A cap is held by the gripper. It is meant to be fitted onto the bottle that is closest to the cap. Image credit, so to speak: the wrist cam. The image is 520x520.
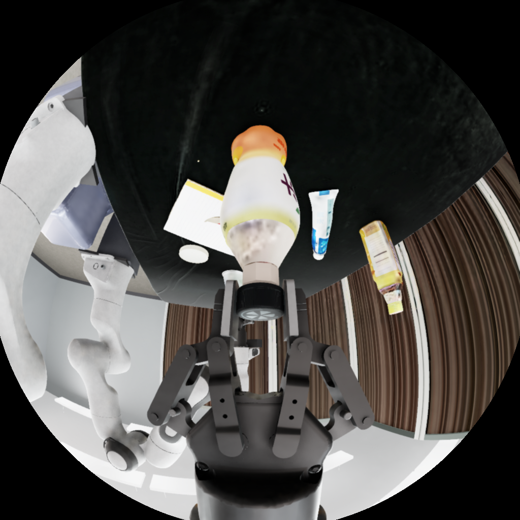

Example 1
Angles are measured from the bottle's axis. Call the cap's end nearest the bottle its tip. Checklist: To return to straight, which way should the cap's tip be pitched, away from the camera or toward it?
The tip should be pitched 6° toward the camera.
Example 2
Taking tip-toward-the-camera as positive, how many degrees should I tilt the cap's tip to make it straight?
6 degrees
